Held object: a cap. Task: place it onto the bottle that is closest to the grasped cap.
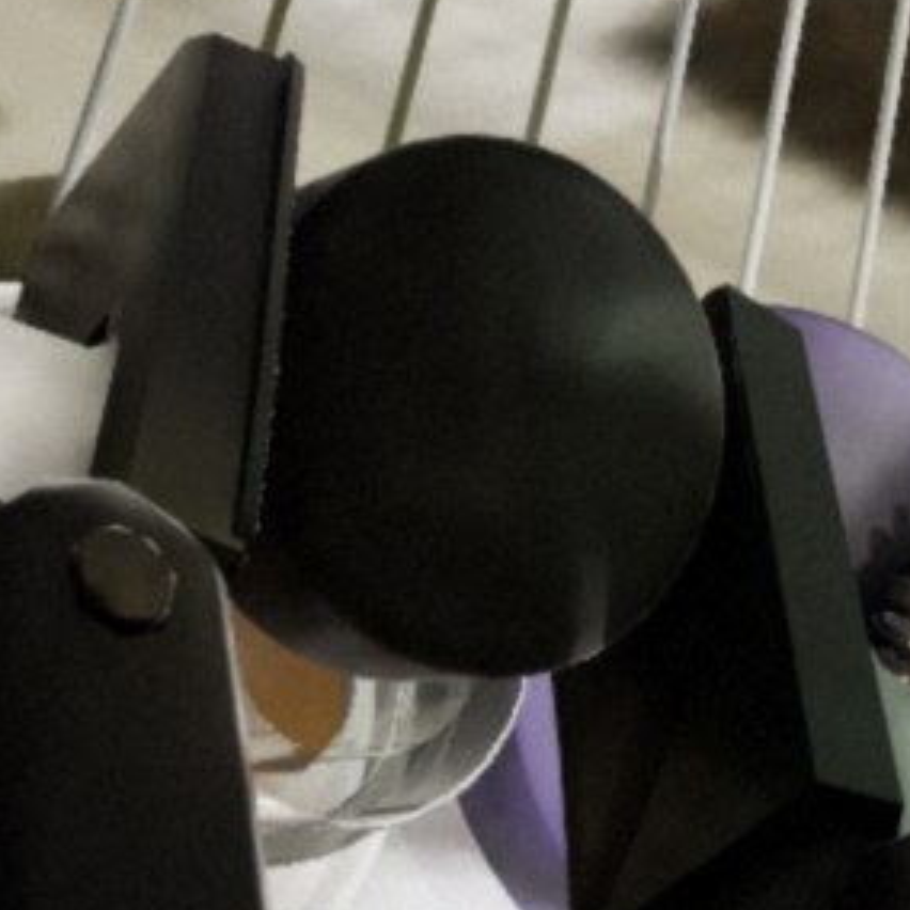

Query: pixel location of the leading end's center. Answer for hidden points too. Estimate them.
(402, 420)

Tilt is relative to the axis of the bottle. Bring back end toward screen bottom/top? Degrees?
Toward screen top, 2°

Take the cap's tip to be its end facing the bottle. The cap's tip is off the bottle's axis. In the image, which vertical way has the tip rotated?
Up

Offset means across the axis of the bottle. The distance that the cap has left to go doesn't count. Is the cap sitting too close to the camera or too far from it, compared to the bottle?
Too close

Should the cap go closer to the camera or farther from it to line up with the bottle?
Farther

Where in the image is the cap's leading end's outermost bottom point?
(450, 676)

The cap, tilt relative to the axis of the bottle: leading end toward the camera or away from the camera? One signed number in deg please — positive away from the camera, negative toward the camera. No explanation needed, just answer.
4

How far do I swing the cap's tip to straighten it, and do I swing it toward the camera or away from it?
4°, toward the camera

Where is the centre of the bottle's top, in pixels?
(375, 624)

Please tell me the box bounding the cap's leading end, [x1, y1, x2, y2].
[160, 170, 618, 681]

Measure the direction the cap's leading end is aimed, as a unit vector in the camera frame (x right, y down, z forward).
[-0.50, 0.19, 0.85]

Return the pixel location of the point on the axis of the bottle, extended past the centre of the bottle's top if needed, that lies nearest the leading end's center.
(456, 613)

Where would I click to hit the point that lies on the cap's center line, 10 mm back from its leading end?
(484, 402)

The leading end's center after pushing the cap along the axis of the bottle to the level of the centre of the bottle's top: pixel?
(325, 442)

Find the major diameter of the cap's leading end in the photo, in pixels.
513 px

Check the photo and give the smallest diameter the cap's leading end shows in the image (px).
454 px
